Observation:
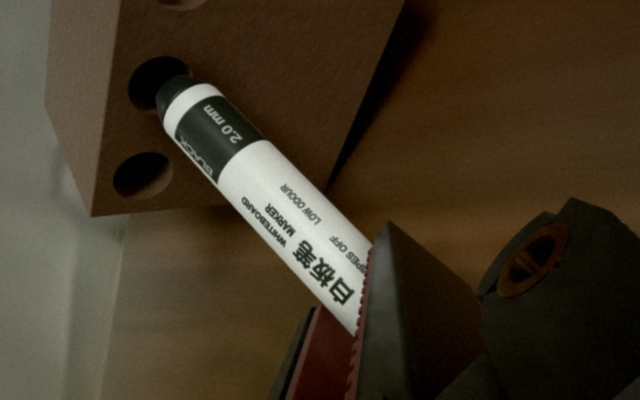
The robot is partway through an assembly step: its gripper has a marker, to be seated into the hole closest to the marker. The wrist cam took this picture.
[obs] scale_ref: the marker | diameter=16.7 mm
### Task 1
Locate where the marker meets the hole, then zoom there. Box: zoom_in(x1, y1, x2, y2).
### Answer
zoom_in(70, 0, 360, 290)
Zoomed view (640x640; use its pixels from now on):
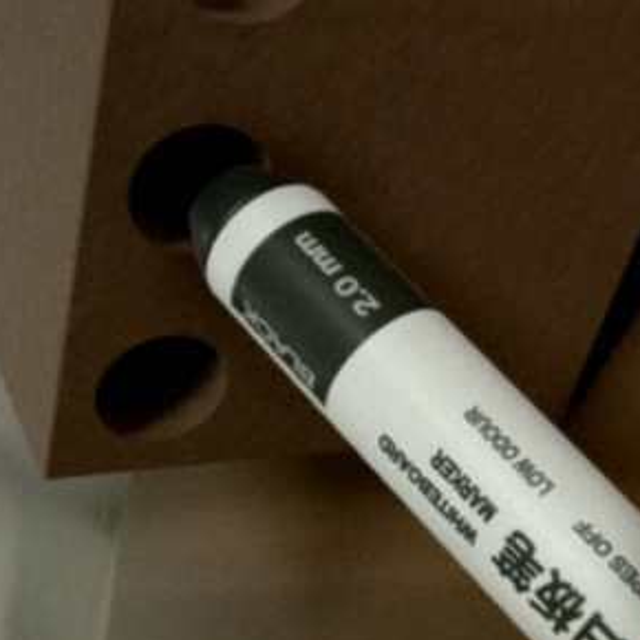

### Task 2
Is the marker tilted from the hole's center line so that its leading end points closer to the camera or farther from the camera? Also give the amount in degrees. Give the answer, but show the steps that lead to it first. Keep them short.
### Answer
If it were straight, the marker would be seen about 37° from end-on
It's seen about 54° from end-on
Its rear end leans 54 - 37 = 17° farther from the camera, so its leading end points closer to the camera
=> 17 degrees closer

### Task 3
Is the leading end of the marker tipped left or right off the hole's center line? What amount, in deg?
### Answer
8 degrees left

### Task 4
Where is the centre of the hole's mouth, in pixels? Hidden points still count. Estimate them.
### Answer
[202, 191]

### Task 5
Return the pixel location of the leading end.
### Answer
[227, 201]

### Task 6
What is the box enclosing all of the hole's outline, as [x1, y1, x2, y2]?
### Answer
[127, 124, 272, 254]

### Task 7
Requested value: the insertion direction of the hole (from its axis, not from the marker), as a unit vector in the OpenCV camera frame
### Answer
[-0.50, -0.63, 0.59]

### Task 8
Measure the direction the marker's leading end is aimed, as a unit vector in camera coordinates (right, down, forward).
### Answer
[-0.67, -0.67, 0.32]

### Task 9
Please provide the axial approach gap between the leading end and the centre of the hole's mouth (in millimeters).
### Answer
3.9

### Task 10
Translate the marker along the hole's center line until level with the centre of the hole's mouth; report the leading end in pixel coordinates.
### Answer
[215, 183]

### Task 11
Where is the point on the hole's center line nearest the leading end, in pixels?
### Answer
[213, 209]

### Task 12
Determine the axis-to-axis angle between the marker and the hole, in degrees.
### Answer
18

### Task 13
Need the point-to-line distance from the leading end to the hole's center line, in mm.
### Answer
1.8
